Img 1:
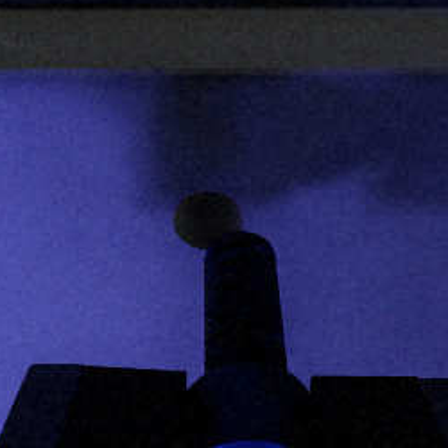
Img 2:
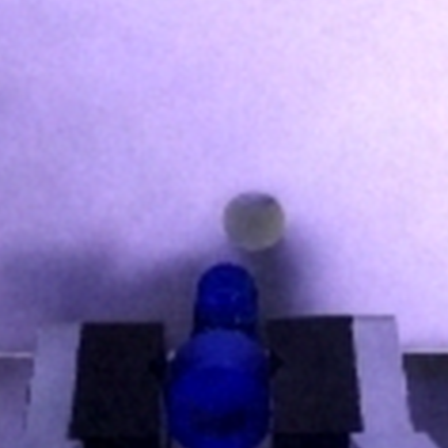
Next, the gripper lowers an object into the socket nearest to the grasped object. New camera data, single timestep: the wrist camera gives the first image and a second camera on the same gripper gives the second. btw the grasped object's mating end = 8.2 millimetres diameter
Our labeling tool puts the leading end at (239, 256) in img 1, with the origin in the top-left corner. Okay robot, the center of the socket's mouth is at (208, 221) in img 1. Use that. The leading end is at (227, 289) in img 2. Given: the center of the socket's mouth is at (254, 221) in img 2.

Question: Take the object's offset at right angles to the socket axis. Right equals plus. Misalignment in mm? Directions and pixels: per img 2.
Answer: -2.9 mm
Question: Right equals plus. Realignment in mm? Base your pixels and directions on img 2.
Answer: 2.9 mm
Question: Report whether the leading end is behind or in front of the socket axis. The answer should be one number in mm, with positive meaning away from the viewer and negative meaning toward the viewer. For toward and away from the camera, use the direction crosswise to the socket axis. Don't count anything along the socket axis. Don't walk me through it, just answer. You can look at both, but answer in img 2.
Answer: 5.1
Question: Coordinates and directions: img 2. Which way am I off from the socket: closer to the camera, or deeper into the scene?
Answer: Deeper into the scene.
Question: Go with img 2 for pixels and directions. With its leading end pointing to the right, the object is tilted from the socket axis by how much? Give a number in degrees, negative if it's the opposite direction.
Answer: -1.2
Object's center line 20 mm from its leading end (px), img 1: (246, 411)
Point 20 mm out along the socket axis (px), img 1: (211, 349)
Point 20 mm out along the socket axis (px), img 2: (249, 290)
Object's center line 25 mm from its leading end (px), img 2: (221, 395)
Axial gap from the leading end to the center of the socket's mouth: 11.5 mm
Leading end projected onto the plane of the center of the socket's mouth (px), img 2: (231, 250)
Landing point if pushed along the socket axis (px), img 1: (235, 191)
